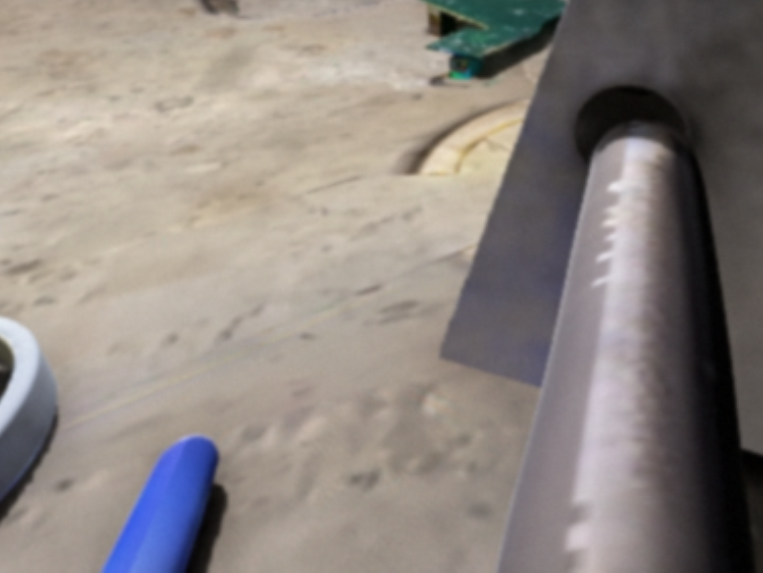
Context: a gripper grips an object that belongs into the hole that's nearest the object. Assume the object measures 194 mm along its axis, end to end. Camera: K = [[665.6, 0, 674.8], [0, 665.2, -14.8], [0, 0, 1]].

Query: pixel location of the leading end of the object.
(645, 167)

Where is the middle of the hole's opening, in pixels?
(630, 136)

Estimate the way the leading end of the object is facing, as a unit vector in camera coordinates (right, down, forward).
[-0.04, -0.13, 0.99]

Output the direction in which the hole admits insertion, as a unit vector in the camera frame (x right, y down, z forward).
[-0.02, -0.23, 0.97]

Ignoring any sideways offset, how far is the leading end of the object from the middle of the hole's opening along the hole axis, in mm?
1 mm

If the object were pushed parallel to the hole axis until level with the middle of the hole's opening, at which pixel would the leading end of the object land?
(645, 164)

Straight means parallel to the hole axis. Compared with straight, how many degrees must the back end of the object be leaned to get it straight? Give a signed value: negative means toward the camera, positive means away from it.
+5.7°

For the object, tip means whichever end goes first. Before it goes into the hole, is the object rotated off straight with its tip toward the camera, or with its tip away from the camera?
It's rotated with its tip away from the camera.

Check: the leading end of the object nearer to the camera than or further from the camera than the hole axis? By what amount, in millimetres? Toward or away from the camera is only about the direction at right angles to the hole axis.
5 mm further

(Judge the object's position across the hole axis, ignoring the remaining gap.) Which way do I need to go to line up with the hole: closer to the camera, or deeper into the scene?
Closer to the camera.

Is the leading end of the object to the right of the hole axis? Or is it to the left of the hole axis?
right

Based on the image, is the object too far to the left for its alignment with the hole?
No

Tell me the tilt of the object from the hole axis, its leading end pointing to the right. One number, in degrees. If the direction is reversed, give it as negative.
-0.5
